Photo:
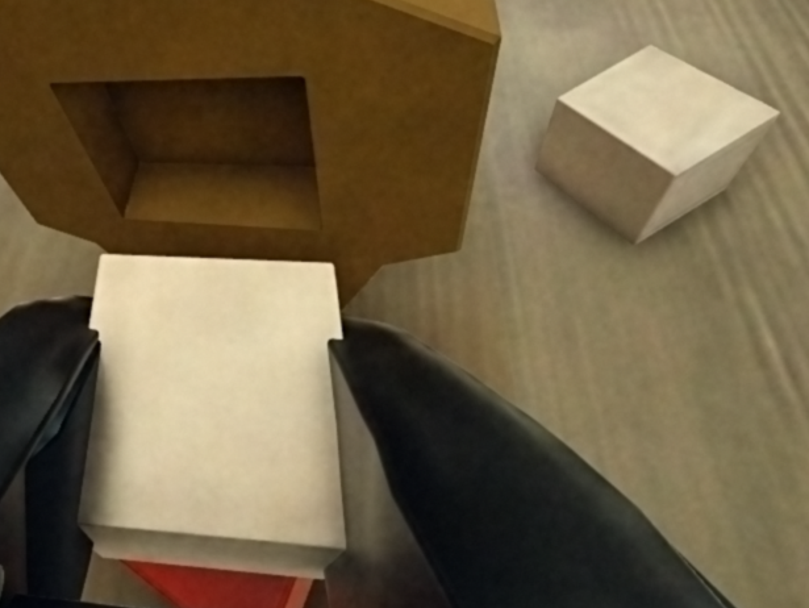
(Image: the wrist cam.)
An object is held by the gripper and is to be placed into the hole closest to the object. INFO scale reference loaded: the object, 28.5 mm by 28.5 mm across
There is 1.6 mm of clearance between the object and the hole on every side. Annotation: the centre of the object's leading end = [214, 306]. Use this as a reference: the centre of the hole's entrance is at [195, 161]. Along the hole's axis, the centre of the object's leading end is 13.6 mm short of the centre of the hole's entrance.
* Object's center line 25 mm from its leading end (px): [210, 517]
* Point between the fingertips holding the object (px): [213, 388]
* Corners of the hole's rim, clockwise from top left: [48, 83], [304, 75], [323, 230], [122, 218]
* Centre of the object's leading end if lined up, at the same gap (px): [174, 249]
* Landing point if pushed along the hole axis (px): [229, 223]
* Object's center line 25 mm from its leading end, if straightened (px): [178, 512]
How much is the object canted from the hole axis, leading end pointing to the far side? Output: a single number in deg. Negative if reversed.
2
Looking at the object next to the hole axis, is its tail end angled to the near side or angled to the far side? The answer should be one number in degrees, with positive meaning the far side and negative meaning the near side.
-2
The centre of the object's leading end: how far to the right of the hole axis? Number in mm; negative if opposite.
6.5
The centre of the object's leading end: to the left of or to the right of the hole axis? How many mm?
Right, 6.5 mm
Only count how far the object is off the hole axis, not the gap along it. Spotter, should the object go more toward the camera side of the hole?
Yes
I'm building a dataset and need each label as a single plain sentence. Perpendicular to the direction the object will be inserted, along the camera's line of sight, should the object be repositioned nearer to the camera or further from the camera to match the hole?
It should be repositioned nearer to the camera.
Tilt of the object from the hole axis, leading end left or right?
Left
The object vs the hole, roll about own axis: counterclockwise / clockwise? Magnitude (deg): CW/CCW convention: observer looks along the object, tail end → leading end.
Clockwise, 11 degrees
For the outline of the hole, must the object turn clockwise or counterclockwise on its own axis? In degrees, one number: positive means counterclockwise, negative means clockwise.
11
